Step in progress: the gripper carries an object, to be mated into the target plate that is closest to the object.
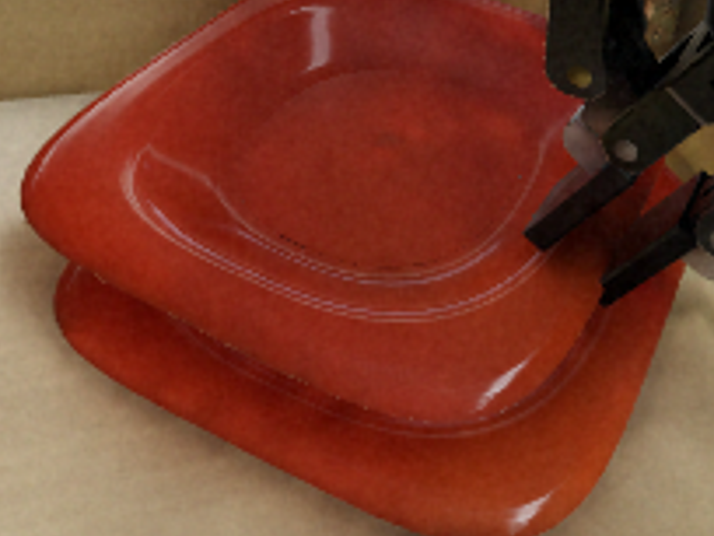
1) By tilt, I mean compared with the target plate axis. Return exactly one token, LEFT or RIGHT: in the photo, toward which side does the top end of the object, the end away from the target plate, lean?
LEFT

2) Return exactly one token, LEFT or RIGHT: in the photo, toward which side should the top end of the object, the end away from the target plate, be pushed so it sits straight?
RIGHT

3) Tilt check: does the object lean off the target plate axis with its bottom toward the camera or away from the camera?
Away

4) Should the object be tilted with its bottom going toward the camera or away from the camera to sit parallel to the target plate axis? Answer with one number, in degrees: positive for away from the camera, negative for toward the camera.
-4

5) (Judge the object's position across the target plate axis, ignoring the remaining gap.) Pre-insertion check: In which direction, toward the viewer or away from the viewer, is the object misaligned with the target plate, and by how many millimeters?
Away from the viewer, 5.2 mm

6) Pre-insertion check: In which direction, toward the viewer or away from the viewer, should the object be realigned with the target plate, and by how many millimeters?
Toward the viewer, 5.2 mm
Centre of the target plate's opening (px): x=411, y=223
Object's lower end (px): x=384, y=158
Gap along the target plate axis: 20.3 mm
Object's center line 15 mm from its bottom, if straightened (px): x=386, y=117
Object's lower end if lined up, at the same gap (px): x=415, y=171
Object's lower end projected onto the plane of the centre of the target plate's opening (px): x=382, y=210
